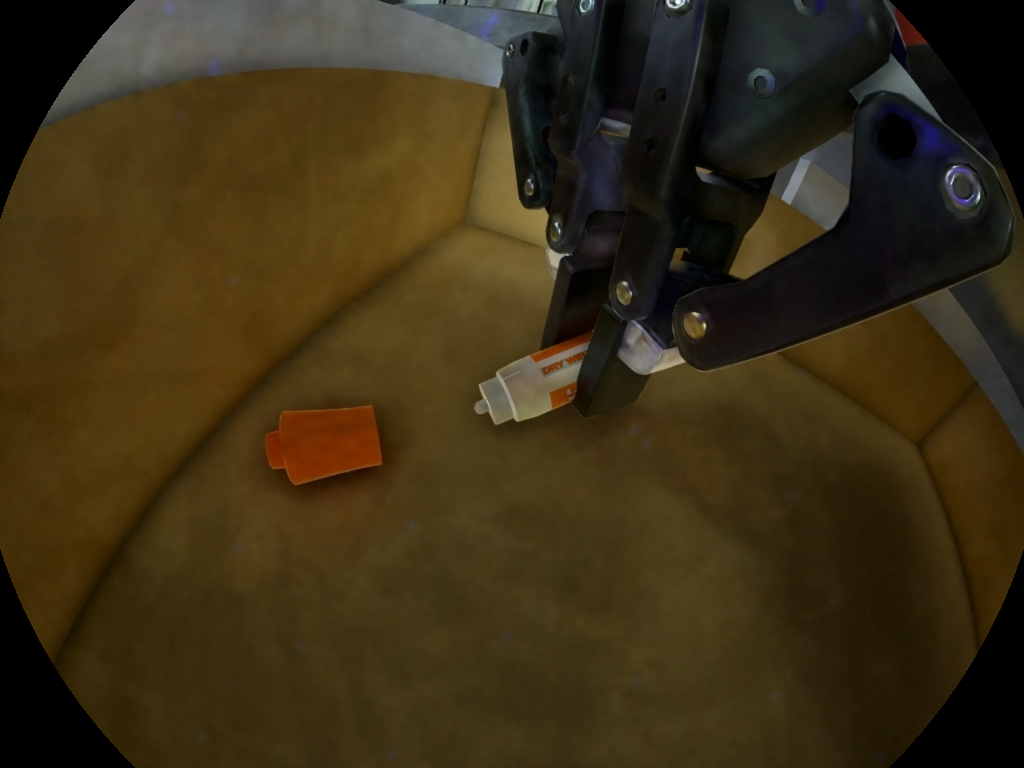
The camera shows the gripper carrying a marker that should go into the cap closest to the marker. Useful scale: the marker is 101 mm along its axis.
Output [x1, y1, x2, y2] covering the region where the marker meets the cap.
[310, 260, 650, 600]
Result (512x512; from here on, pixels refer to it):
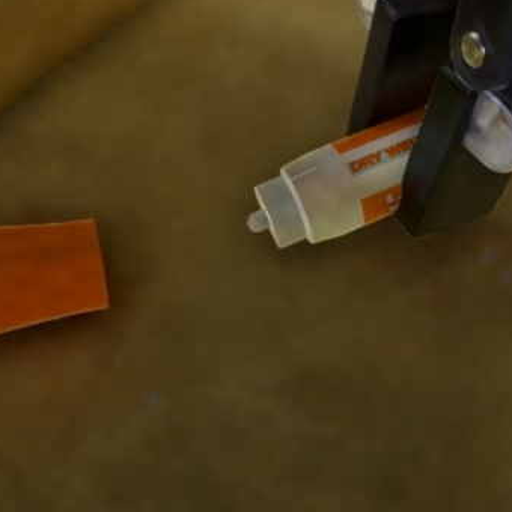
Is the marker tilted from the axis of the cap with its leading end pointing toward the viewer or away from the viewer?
Away
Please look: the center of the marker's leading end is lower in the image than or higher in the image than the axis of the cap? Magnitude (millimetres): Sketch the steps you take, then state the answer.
Leading end at (248,225), cap at (99,263)
Gap along the axis ≈ 28.5 mm
Pushed straight in, it lands at (96,249)
Its miss has a component of 13.7 px toward the top of the picture
Scale that way ≈ 5.8 px/mm
Offset = 13.7 / 5.8 = 2.4 mm
Final answer: 2.4 mm higher
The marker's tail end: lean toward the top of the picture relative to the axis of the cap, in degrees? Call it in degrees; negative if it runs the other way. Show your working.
Leading end at (248,225)
30 mm back along its center line: (389,167)
If it were straight, that would be at (380,203)
The difference has a component of 32.2 px toward the top of the picture
At about 4.89 px/mm, that's 32.2 / 4.89 = 6.6 mm
Its tail end leans asin(6.6 / 30) = 13° that way, so its leading end points toward the bottom of the picture
Final answer: 13
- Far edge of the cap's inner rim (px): (97,263)
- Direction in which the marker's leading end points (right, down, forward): [-0.91, 0.37, -0.16]
